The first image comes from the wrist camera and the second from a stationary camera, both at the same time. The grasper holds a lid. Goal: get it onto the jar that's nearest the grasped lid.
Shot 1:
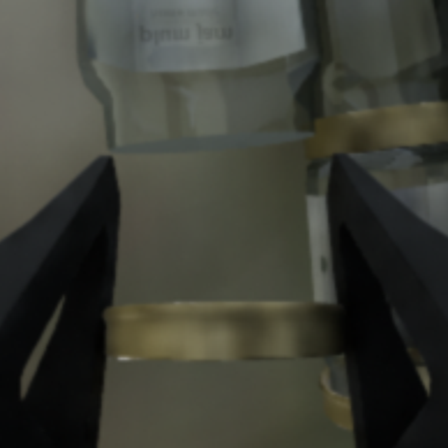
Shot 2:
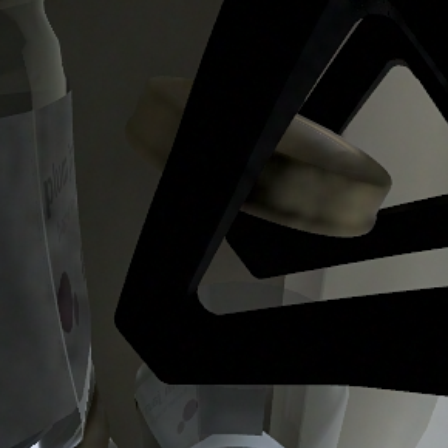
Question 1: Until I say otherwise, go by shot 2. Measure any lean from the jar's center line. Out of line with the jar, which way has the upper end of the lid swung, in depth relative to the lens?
Toward the lens
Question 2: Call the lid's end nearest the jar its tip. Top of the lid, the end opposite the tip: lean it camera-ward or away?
Away
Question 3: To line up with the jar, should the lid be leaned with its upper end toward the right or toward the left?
Its upper end should be leaned toward the left.
